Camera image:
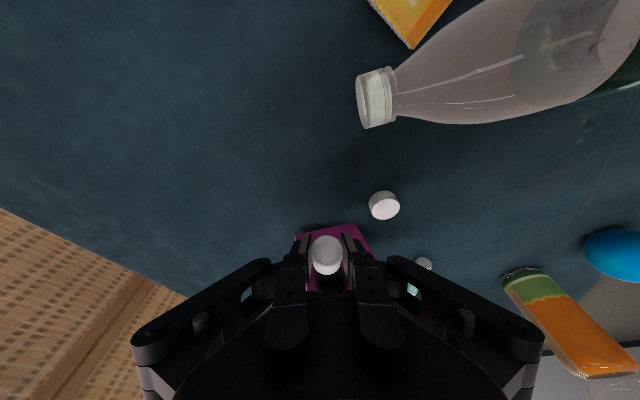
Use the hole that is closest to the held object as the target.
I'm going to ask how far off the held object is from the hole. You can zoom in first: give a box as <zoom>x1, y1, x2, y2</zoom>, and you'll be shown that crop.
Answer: <zoom>280, 210, 380, 310</zoom>
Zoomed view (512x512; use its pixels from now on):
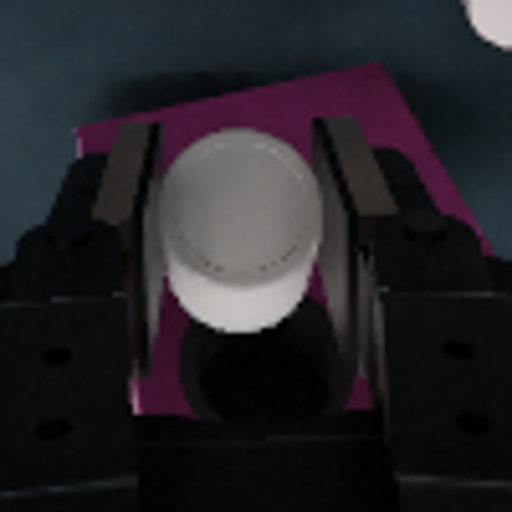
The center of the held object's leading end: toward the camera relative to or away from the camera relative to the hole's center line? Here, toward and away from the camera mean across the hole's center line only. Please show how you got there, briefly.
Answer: Leading end at (238, 255), hole at (265, 361)
Gap along the axis ≈ 23.7 mm
Pushed straight in, it lands at (237, 329)
Its miss has a component of 30.1 px away from the camera
Scale that way ≈ 5.14 px/mm
Offset = 30.1 / 5.14 = 5.9 mm
Final answer: away
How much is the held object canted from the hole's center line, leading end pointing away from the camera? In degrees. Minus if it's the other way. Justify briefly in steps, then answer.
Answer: If it were straight, the held object would be seen about 34° from end-on
It's seen about 17° from end-on
Its back end leans 34 - 17 = 17° toward the camera, so its leading end points away from the camera
Final answer: 17
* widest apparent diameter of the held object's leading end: 148 px
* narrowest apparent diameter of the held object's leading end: 145 px
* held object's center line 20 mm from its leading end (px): (240, 216)
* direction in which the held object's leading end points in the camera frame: [0.02, 0.57, 0.82]
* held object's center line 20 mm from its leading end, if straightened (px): (240, 182)
